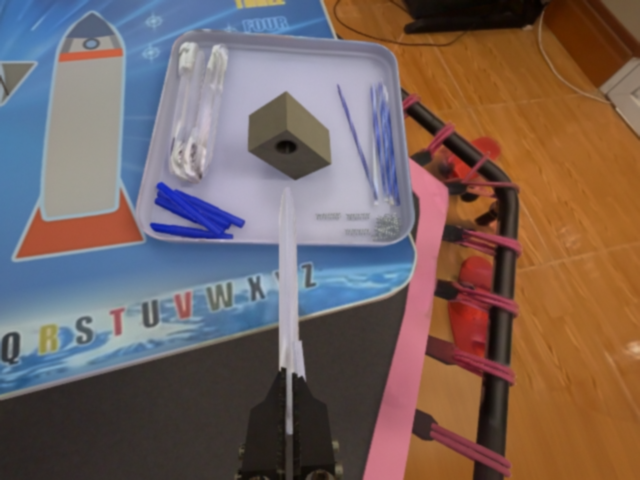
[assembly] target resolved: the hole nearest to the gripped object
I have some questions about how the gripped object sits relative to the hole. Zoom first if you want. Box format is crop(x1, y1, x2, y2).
crop(230, 90, 390, 250)
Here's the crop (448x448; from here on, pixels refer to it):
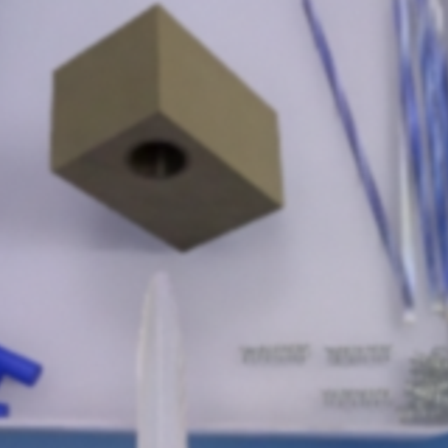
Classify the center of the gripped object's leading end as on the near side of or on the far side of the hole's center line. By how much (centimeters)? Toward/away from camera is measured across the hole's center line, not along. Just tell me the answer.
near side, 0.2 cm
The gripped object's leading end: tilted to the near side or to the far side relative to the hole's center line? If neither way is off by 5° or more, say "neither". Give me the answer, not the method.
neither
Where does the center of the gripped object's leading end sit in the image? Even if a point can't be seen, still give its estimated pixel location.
(160, 275)
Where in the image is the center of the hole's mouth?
(157, 159)
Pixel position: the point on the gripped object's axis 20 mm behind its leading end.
(161, 361)
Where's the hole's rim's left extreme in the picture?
(129, 159)
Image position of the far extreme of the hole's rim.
(158, 176)
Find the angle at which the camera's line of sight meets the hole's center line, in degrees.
53°
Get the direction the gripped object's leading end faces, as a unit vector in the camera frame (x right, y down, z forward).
[-0.04, -0.94, 0.34]
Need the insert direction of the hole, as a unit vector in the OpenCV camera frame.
[-0.05, -0.93, 0.36]
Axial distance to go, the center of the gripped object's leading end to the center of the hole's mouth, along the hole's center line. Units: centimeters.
3.1 cm
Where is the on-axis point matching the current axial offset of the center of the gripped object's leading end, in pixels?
(159, 279)
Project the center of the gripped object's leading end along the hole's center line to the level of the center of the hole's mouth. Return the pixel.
(158, 155)
